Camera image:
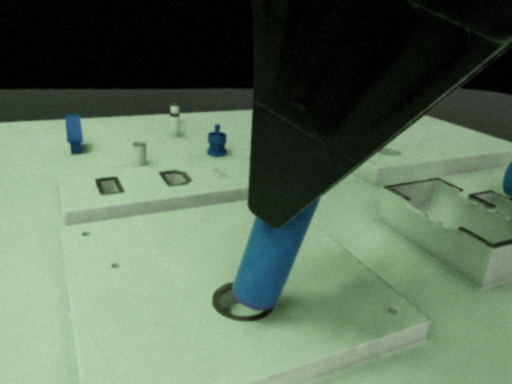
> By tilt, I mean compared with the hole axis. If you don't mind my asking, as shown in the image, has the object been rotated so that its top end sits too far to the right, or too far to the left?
Its top end sits 12° too far to the right.
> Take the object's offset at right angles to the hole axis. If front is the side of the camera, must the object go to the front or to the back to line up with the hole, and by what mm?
To the back, 4.1 mm.
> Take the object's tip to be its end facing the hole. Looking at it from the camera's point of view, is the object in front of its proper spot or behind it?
front
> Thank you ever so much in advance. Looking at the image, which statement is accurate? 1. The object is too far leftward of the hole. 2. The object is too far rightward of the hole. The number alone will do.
2
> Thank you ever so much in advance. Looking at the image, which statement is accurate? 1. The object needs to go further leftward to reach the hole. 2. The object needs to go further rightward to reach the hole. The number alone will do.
1
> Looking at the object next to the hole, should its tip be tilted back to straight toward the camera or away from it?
Its tip should be tilted back toward the camera.
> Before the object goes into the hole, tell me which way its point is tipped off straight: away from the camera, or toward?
Away
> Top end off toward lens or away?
toward
